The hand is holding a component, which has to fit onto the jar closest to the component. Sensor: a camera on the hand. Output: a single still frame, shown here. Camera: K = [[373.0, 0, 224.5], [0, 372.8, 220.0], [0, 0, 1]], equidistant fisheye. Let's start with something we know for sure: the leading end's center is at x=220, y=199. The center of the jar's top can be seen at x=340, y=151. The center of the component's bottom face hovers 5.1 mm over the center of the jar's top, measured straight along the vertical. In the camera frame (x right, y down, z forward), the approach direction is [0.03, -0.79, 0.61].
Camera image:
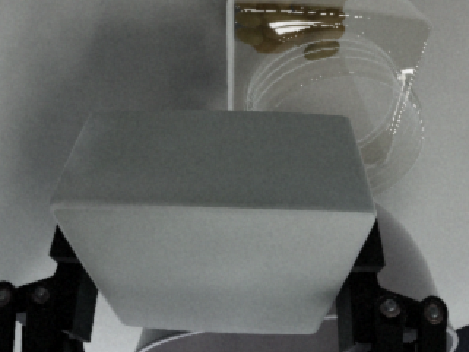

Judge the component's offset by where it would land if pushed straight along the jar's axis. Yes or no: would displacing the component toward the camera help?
Yes
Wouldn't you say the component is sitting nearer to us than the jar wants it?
No
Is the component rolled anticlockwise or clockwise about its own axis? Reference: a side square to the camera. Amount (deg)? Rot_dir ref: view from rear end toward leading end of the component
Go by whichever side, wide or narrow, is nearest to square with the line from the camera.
Anticlockwise, 4 degrees
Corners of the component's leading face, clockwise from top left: x=85, y=112, x=353, y=115, x=310, y=259, x=136, y=253
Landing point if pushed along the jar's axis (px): x=220, y=185
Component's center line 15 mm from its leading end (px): x=216, y=248
